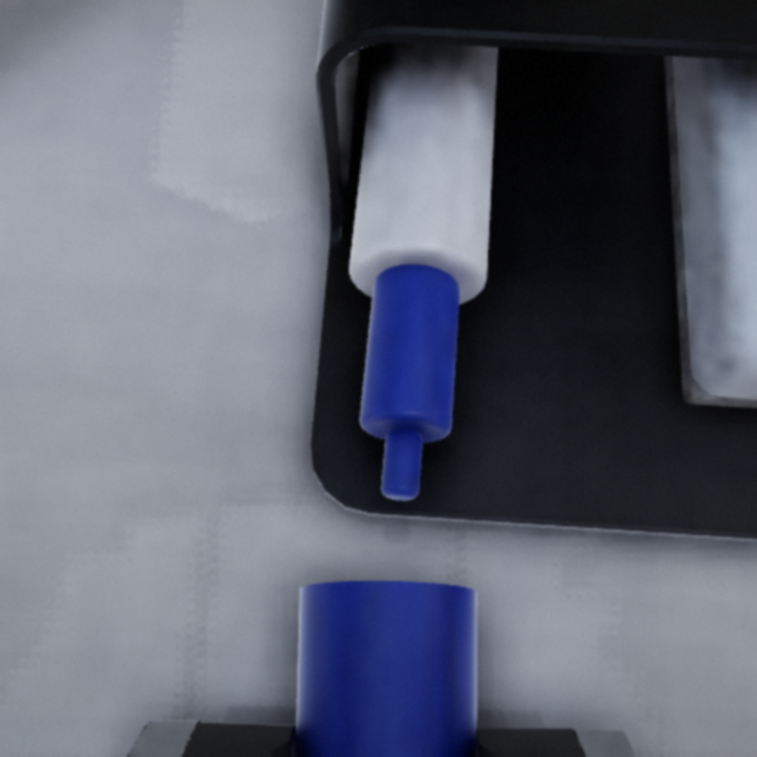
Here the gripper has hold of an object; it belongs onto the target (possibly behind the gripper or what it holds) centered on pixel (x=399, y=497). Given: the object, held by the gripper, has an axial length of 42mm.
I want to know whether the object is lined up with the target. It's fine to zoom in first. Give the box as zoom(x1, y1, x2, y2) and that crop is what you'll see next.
zoom(190, 327, 620, 757)
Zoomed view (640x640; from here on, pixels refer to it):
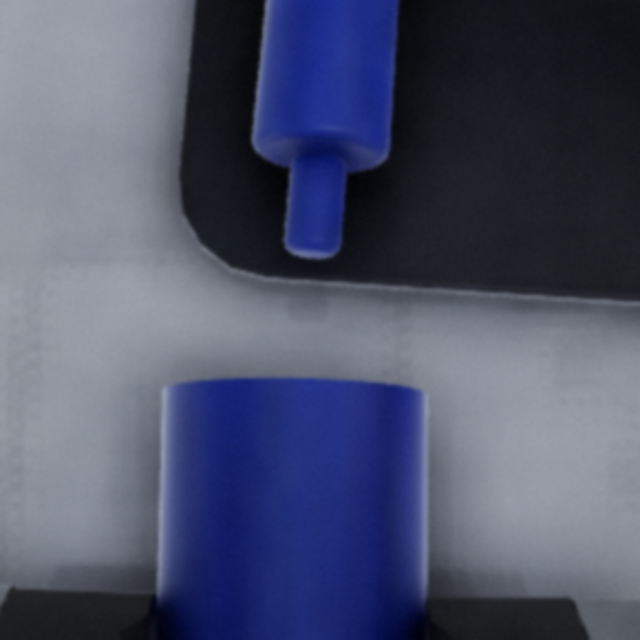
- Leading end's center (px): (294, 393)
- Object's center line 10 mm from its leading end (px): (292, 541)
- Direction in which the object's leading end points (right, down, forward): [0.02, -0.94, 0.35]
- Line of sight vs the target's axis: 78.3°
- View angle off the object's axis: 84.0°
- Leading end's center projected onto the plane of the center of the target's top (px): (304, 245)
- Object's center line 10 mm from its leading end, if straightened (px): (284, 540)
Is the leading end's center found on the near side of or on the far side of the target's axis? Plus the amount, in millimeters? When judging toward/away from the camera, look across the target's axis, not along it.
Near side, 3.0 mm
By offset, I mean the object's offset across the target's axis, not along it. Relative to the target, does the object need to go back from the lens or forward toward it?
Back from the lens, 3.0 mm.
